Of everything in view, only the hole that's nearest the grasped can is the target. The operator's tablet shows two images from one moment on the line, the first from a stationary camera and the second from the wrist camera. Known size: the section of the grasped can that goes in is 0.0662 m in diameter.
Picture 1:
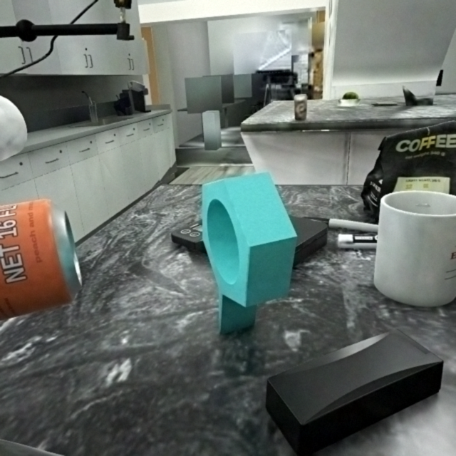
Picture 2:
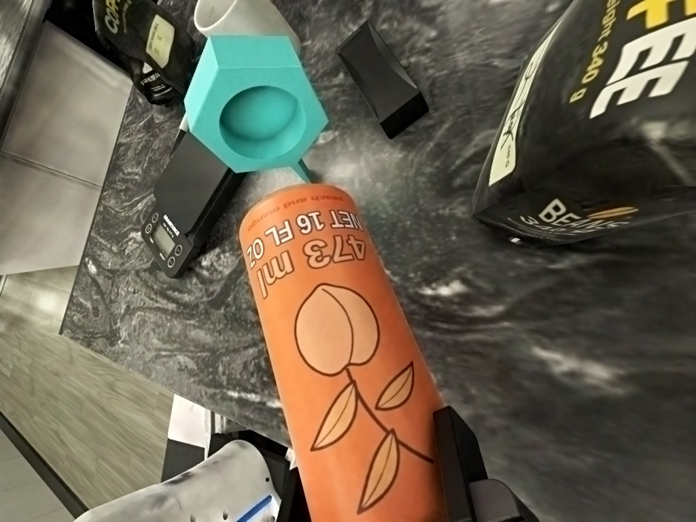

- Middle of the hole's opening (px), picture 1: (221, 241)
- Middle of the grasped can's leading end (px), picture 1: (73, 248)
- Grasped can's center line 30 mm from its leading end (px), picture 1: (21, 258)
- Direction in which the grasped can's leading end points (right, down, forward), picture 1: [0.93, -0.20, 0.32]
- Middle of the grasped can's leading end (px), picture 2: (295, 212)
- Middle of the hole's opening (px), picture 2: (264, 126)
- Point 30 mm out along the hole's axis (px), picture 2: (274, 154)
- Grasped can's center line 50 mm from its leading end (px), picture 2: (322, 291)
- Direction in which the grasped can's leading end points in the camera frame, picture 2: [-0.34, -0.86, 0.37]
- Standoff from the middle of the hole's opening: 104.2 mm
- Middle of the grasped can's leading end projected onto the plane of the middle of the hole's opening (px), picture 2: (255, 95)
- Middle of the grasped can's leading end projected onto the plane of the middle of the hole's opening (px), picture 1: (226, 218)
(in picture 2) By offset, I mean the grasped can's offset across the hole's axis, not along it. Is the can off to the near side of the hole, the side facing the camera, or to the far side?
near
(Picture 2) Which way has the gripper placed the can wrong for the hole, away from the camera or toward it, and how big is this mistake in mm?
Toward the camera, 26.9 mm.
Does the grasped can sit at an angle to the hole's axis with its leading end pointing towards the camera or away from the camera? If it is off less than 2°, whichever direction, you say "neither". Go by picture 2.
neither
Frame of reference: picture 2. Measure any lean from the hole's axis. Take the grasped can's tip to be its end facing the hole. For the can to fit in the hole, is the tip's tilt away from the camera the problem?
No
